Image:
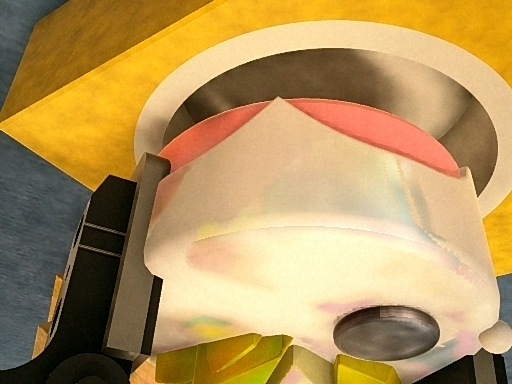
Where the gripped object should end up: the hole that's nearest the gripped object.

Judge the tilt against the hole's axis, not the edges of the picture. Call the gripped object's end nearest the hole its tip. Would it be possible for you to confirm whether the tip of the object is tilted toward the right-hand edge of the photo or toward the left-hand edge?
It is tilted toward the left-hand edge.
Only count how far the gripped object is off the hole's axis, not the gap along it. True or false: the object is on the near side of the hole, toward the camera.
False
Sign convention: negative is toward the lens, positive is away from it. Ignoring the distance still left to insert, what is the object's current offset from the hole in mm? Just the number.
2
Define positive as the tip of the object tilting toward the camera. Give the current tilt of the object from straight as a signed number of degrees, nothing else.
-3
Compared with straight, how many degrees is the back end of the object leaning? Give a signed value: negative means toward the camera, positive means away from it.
-3°
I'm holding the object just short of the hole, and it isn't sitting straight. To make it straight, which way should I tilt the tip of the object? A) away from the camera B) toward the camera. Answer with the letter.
B
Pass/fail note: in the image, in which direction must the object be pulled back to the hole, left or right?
Right
